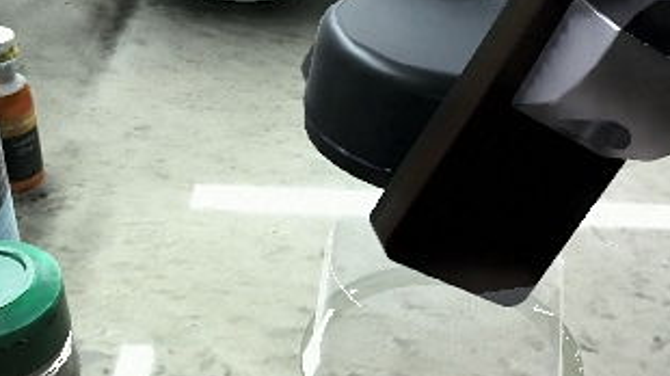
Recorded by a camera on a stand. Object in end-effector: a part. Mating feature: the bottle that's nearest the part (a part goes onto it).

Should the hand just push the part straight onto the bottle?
No. Swing the part's rear end 6 deg left and 8 deg closer to the camera, pivoting on its lower end. Shift the part 18.5 mm closer to the camera. Then slide it straight on.
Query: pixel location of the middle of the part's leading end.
[442, 137]
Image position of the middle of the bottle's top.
[443, 249]
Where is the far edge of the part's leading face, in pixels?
[445, 82]
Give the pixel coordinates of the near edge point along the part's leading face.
[438, 206]
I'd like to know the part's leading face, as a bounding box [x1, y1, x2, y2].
[303, 78, 582, 210]
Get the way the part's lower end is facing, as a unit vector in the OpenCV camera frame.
[-0.12, 0.88, 0.46]
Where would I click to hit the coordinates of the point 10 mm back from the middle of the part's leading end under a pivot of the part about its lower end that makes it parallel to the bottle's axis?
[446, 75]
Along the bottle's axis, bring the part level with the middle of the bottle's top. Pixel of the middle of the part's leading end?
[440, 168]
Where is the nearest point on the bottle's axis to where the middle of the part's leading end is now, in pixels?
[446, 217]
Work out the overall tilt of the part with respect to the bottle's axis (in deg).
10
